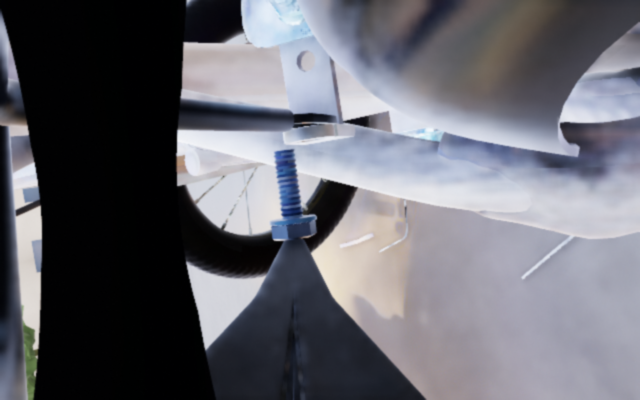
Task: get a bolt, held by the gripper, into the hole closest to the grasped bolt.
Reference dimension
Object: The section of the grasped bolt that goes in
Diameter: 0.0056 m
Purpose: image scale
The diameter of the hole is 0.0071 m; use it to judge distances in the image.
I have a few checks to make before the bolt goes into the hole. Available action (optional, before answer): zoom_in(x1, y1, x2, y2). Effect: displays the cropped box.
zoom_in(200, 70, 380, 250)
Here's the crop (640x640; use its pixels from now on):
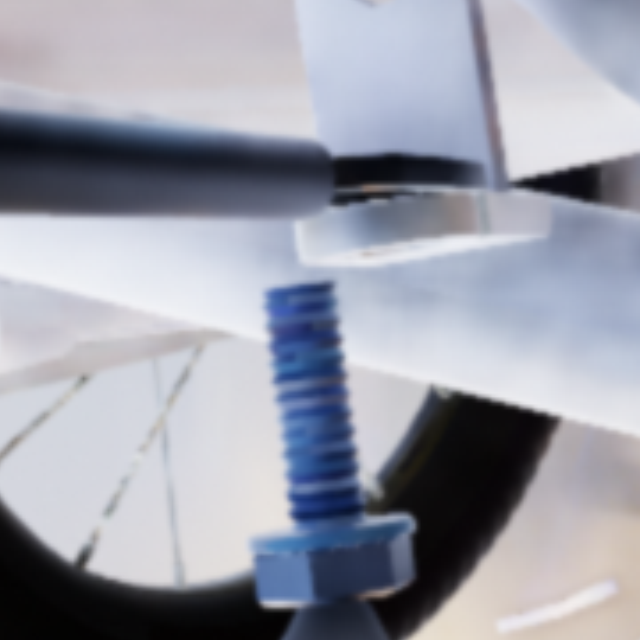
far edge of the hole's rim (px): [390, 254]
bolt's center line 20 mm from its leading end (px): [334, 567]
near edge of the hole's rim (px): [391, 245]
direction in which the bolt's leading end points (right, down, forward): [-0.13, -0.99, -0.04]
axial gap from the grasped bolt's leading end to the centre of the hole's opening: 1.0 mm
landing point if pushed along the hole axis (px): [295, 273]
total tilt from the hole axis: 0°
